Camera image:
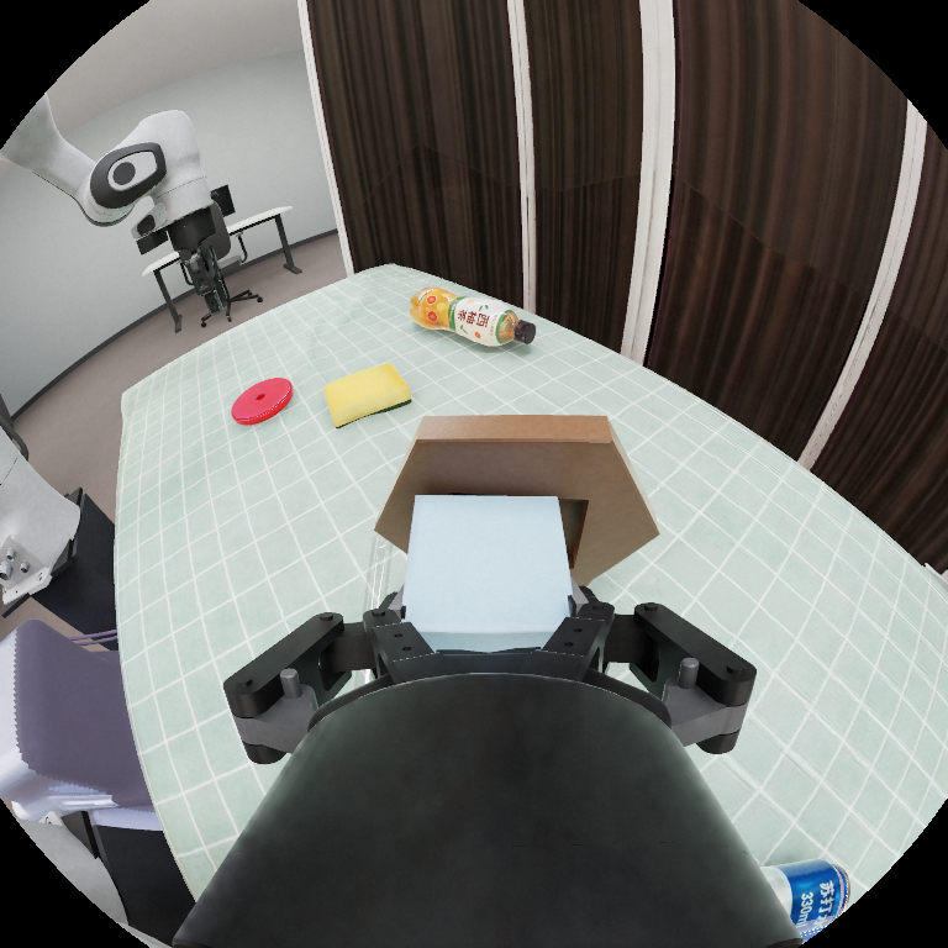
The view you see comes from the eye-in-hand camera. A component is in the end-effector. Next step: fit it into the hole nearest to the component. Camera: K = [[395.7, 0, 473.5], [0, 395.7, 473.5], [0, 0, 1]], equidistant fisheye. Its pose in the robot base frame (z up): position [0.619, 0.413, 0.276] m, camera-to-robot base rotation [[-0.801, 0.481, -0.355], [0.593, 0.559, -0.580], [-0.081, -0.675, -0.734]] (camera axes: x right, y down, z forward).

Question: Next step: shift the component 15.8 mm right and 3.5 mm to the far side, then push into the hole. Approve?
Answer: Not yet. Swing the component's tail end 5° left and 3° to the far side, pivoting on its leading end. Then make that move, and push it straight in.
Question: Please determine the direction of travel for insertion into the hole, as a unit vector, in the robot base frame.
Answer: [-0.67, -0.75, 0.00]
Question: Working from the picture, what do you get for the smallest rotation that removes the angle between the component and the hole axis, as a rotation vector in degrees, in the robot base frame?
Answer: [-2, 2, -5]
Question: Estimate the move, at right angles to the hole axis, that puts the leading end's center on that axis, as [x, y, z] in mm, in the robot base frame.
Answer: [-11.7, 10.4, -4.4]
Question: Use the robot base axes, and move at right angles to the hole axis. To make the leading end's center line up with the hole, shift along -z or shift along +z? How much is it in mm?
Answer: -z, 4.4 mm
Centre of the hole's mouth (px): (515, 536)
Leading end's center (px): (486, 537)
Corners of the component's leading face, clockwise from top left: (407, 494), (558, 488), (547, 569), (430, 572)
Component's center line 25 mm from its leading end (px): (486, 577)
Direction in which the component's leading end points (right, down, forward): [0.01, -0.71, 0.71]
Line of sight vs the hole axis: 57°
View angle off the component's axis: 54°
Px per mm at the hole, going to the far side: 1.0
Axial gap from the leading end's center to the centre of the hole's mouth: 4.1 mm
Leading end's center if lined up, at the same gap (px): (515, 542)
